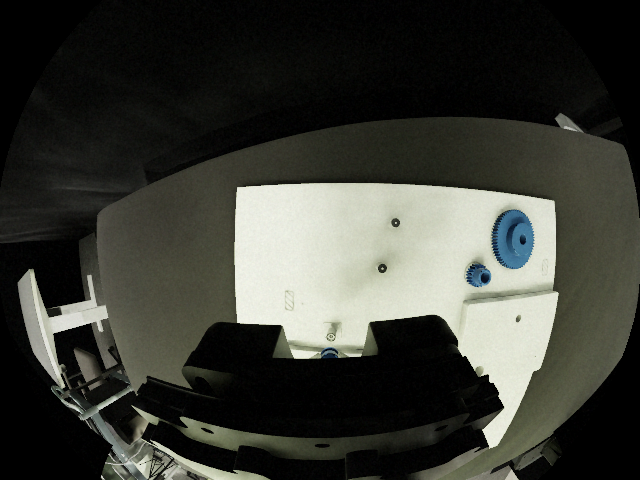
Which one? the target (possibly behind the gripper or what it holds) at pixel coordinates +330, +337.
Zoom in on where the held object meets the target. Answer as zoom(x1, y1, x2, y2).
zoom(250, 300, 350, 400)
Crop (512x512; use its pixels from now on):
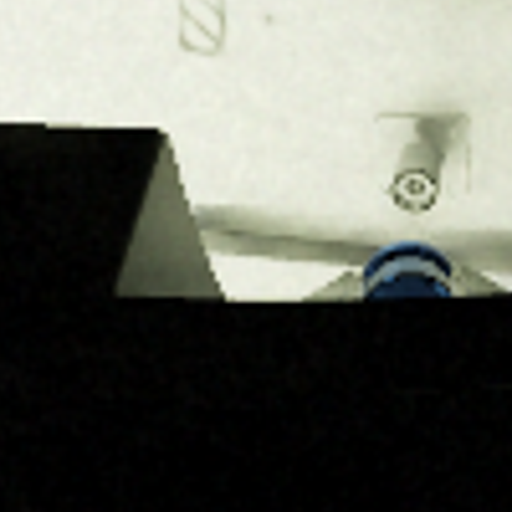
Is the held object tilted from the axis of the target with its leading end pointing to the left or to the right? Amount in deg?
Unclear from this view: somewhere between 11.0° left and 24.0° right. A closer look or another angle would help.
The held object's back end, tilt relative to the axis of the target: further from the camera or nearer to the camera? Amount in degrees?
Unclear from this view: somewhere between 23.0° nearer and 12.0° further. A closer look or another angle would help.
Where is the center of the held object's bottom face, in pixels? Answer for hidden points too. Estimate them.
(408, 284)
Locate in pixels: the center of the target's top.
(414, 192)
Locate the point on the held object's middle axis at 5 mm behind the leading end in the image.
(409, 294)
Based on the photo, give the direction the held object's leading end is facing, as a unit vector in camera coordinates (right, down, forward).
[0.03, 0.19, 0.98]
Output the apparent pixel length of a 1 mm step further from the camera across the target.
5.0
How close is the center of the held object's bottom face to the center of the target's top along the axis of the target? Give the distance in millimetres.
34 mm
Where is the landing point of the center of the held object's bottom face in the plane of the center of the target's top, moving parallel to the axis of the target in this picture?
(426, 193)
